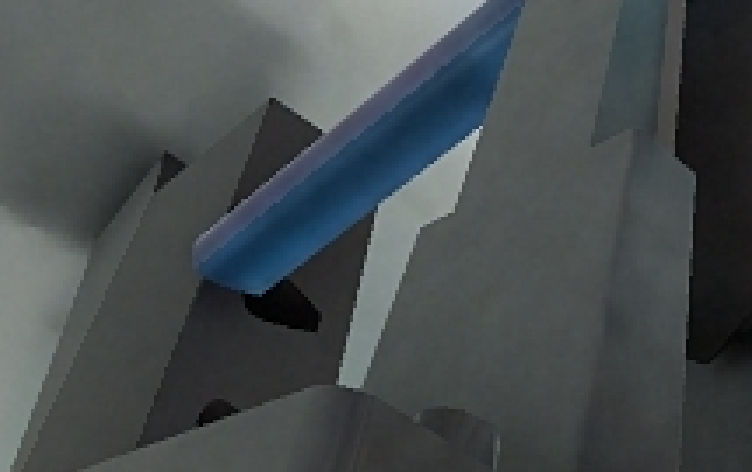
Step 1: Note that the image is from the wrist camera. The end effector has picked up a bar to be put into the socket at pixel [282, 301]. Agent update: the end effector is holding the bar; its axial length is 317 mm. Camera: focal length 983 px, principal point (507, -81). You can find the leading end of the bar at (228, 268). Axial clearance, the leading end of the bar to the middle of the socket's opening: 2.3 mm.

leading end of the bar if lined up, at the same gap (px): (291, 295)

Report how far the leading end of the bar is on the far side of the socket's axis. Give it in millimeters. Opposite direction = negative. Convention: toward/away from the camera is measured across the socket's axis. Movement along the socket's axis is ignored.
-8

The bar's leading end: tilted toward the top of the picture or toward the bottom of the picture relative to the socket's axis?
down

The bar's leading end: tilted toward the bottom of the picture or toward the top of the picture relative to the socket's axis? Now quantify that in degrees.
2° down
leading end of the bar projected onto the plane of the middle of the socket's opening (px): (219, 274)
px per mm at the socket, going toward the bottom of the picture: 6.4
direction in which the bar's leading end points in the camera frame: [-0.71, 0.61, 0.35]

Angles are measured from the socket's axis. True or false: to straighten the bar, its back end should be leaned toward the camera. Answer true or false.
true

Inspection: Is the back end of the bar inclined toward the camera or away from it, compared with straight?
The back end is inclined 5° away from the camera.

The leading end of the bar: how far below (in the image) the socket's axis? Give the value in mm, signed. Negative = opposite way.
-9
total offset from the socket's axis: 12 mm
